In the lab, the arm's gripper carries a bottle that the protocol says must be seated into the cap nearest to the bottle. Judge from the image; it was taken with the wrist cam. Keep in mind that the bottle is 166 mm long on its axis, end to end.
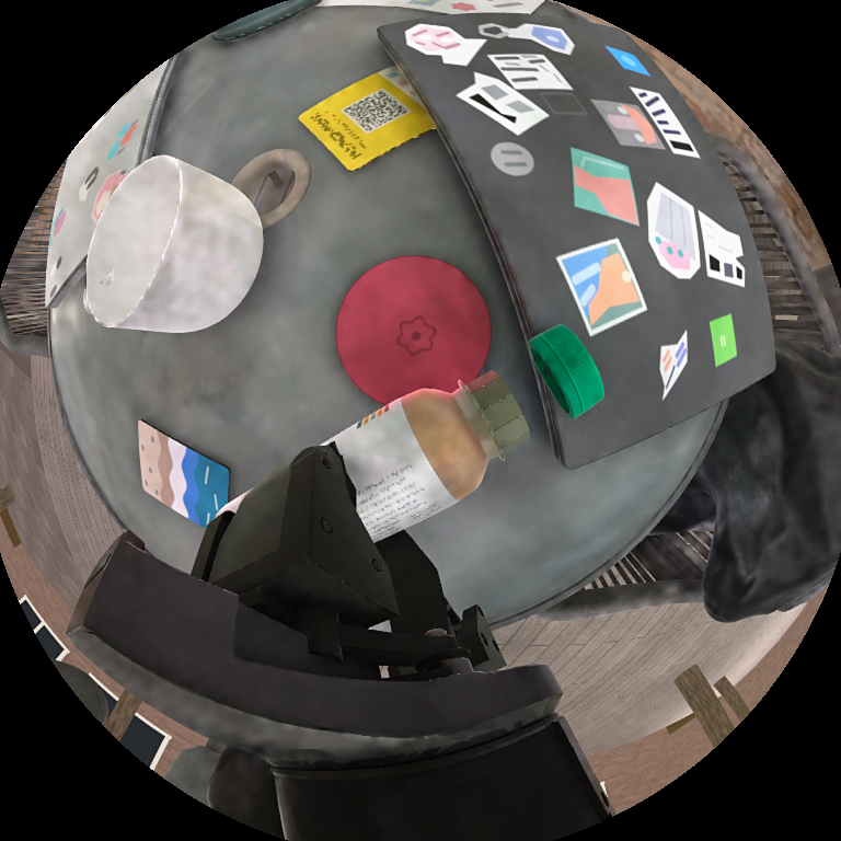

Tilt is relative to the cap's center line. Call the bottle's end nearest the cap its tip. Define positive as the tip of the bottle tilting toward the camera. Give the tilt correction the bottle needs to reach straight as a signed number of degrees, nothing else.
10
